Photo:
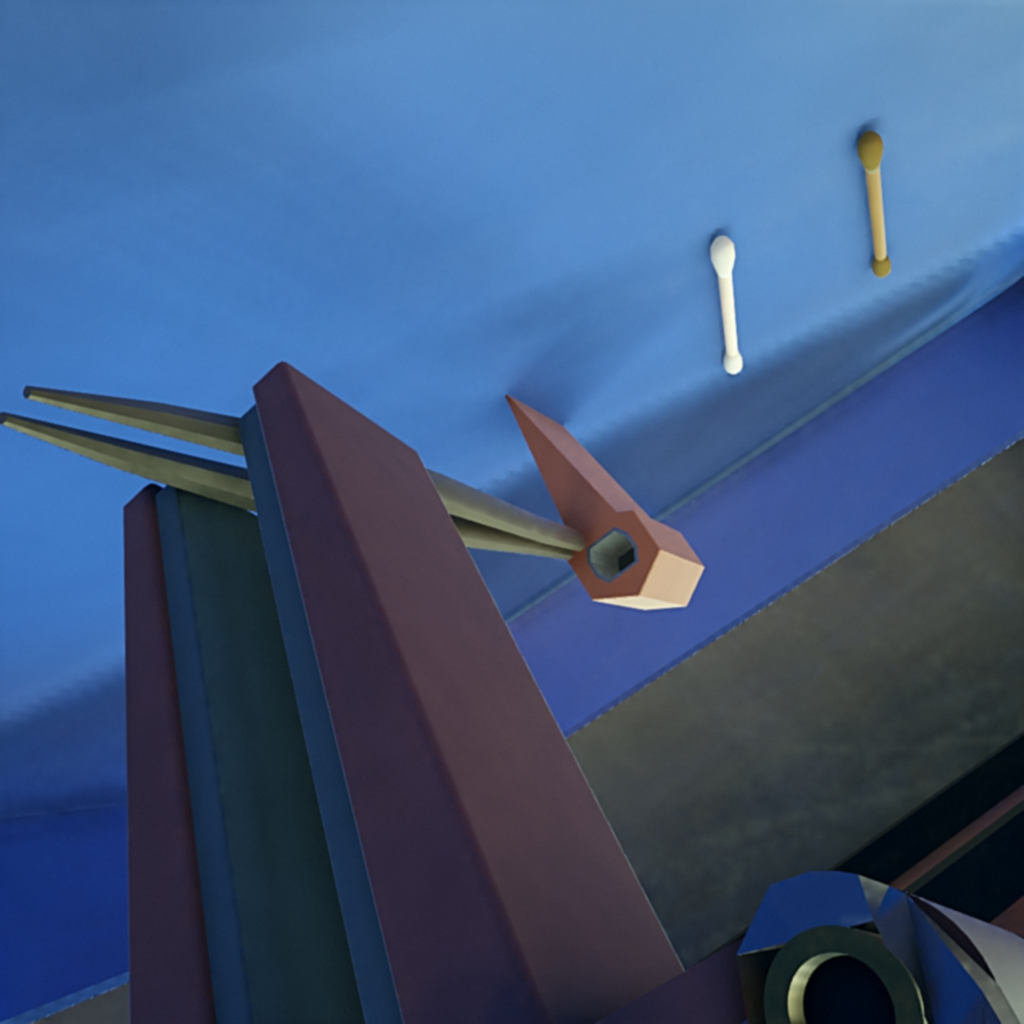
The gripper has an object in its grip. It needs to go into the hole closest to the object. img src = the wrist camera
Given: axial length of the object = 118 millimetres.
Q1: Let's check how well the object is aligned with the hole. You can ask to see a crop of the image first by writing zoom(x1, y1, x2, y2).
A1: zoom(450, 450, 650, 650)
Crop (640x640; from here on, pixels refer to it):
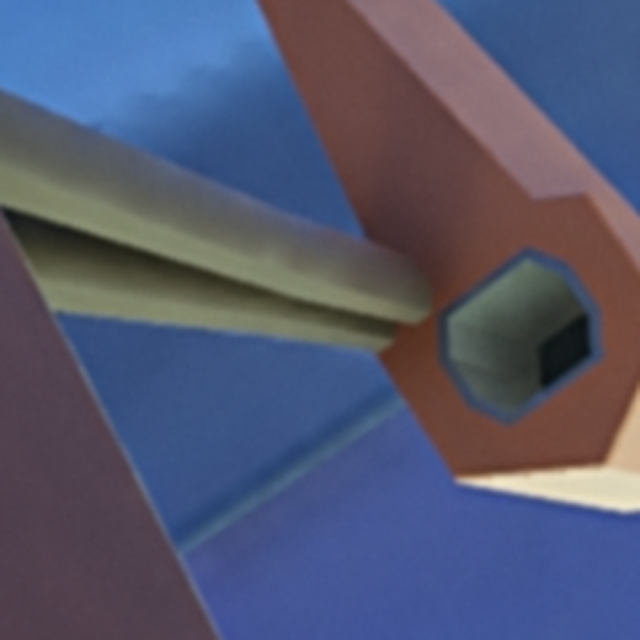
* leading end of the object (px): [384, 300]
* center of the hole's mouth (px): [519, 336]
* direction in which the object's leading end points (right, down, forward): [0.42, 0.12, 0.90]
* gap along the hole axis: 2 mm
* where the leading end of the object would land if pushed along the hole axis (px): [394, 303]
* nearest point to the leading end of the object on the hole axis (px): [510, 333]
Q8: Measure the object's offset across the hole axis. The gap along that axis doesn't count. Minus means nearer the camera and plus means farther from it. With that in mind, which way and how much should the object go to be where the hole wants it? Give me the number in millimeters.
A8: -8 mm
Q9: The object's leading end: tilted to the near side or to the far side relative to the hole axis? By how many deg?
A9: far side, 1°
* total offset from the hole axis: 8 mm
